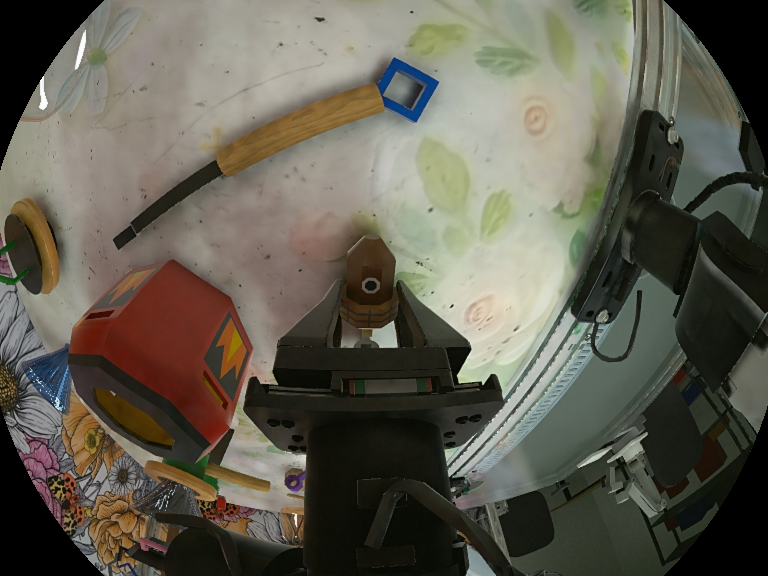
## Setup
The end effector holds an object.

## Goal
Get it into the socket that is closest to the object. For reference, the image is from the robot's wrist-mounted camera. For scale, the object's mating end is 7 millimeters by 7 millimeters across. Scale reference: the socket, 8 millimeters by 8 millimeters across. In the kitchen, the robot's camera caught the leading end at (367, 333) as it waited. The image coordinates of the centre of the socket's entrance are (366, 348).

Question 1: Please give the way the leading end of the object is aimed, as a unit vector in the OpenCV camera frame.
[-0.07, 0.87, 0.49]

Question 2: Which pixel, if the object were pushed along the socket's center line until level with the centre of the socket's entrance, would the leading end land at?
(366, 342)

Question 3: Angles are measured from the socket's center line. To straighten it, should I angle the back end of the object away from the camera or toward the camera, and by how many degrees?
Toward the camera, 2 degrees

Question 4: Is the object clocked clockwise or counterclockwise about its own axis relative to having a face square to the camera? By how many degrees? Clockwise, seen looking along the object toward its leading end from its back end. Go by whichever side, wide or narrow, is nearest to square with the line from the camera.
Unclear from this view: somewhere between 14° clockwise and 20° counterclockwise. A closer look or another angle would help.

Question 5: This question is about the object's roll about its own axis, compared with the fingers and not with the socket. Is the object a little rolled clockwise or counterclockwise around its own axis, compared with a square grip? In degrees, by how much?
Unclear from this view: probably between 17° clockwise and 17° counterclockwise. I'd look again from closer, or from another side.

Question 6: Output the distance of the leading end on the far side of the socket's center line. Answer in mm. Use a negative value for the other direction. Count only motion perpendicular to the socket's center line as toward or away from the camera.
5.5

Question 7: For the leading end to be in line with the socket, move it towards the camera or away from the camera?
towards

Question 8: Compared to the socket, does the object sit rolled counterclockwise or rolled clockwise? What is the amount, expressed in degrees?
Unclear from this view: somewhere between 11° clockwise and 23° counterclockwise. A closer look or another angle would help.
